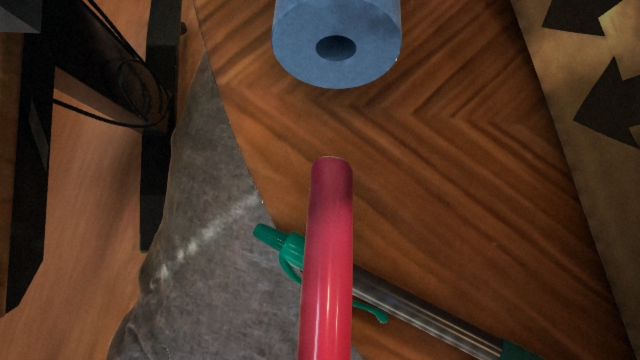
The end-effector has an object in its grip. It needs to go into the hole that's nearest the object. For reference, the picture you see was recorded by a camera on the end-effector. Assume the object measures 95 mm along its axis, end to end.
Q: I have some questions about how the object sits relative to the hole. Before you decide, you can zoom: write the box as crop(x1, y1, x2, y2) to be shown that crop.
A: crop(140, 0, 490, 350)
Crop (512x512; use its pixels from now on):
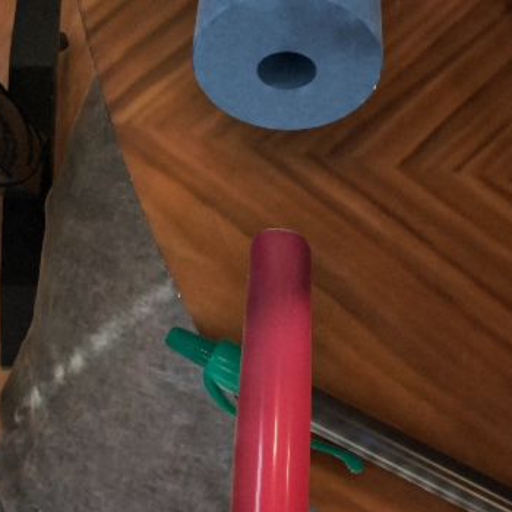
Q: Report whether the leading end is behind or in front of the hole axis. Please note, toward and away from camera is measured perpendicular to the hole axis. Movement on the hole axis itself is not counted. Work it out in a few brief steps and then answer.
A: Leading end at [280, 231], hole at [286, 71]
Gap along the axis ≈ 34.7 mm
Pushed straight in, it lands at [287, 62]
Its miss has a component of 8.9 px toward the viewer
Scale that way ≈ 3.96 px/mm
Offset = 8.9 / 3.96 = 2.2 mm
Answer: In front
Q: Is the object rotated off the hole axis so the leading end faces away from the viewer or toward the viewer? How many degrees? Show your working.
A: If it were straight, the object would be seen about 62° from end-on
It's seen about 67° from end-on
Its back end leans 67 - 62 = 5° away from the viewer, so its leading end points toward the viewer
Answer: 5° toward
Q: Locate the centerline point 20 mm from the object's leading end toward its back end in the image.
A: [274, 358]
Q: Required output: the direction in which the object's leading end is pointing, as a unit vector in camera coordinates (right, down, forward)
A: [0.05, -0.94, 0.34]
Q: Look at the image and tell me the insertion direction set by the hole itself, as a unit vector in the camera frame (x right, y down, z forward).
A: [0.05, -0.91, 0.42]
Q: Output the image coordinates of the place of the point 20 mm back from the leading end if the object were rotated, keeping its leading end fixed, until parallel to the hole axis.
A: [275, 355]
